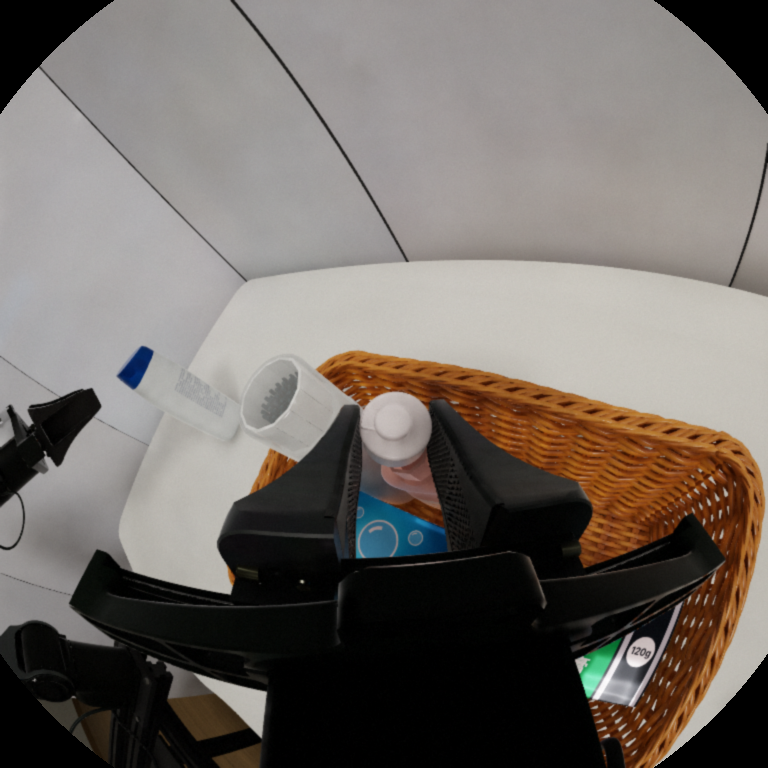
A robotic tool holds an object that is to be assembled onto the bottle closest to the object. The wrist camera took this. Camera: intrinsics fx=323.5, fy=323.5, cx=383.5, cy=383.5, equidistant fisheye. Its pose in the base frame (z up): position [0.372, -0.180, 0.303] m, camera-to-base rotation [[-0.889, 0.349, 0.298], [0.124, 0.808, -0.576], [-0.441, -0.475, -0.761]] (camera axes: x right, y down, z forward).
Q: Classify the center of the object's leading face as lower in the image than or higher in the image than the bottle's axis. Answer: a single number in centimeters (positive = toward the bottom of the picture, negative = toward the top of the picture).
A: -0.26

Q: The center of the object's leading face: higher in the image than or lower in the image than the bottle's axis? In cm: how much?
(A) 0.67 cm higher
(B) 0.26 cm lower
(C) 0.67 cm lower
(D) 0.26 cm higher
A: D

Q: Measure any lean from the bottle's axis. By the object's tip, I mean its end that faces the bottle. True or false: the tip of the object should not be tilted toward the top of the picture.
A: True

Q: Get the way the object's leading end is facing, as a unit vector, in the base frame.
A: [0.41, -0.18, -0.89]

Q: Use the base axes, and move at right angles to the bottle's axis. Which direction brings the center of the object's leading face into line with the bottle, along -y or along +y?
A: +y

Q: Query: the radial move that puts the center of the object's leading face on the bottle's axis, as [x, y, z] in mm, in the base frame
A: [0.6, 2.5, 0.0]

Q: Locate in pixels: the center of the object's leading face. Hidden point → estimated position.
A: (394, 435)

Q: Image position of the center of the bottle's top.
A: (405, 451)

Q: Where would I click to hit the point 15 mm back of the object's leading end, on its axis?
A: (395, 423)

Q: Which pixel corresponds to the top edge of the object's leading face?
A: (394, 405)

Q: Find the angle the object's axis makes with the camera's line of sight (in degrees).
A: 16°

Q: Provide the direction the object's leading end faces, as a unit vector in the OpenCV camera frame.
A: [0.01, 0.42, 0.91]

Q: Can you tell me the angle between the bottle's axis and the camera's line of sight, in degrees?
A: 29°

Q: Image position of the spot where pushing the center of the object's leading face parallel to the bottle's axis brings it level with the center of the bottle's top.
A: (406, 445)

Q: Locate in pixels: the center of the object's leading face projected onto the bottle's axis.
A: (394, 442)

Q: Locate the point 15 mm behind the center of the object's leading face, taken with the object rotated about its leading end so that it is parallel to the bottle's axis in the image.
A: (376, 420)
